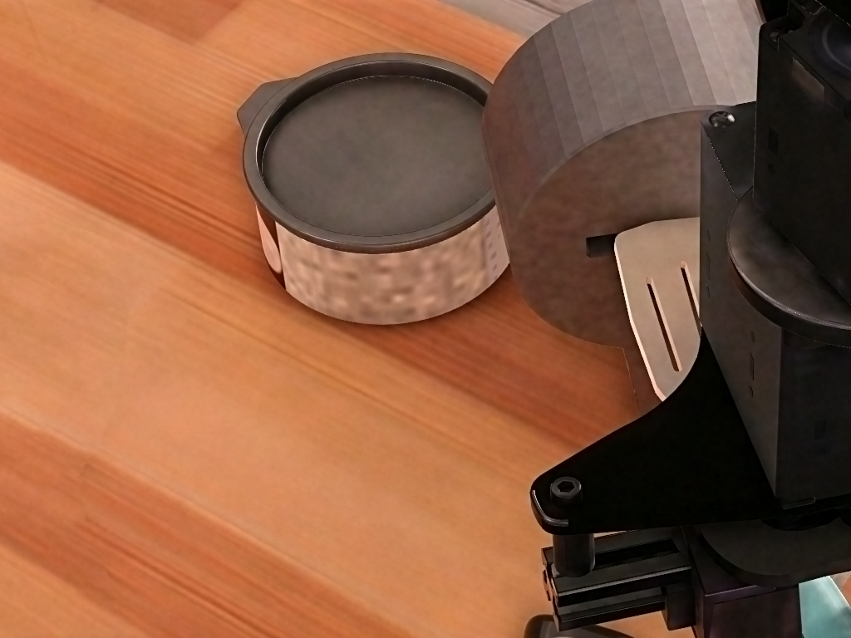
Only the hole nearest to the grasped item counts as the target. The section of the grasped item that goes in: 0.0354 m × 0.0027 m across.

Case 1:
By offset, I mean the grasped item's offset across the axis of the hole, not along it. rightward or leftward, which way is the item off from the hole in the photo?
rightward
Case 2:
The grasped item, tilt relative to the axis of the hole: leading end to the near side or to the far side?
Near side
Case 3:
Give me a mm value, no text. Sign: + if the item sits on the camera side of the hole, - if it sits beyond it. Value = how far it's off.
3.7
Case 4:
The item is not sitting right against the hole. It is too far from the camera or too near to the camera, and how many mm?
Too near to the camera, by 3.7 mm.
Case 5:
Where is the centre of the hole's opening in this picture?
(678, 235)
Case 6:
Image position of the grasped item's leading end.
(689, 220)
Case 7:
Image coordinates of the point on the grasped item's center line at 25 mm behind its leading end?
(717, 310)
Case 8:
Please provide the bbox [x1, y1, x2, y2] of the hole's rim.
[586, 210, 771, 259]
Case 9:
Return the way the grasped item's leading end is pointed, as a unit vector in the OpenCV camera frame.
[-0.15, -0.75, 0.65]
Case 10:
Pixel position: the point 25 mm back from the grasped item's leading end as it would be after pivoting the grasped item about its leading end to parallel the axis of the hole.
(717, 308)
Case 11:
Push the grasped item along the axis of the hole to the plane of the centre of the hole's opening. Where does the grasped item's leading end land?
(689, 219)
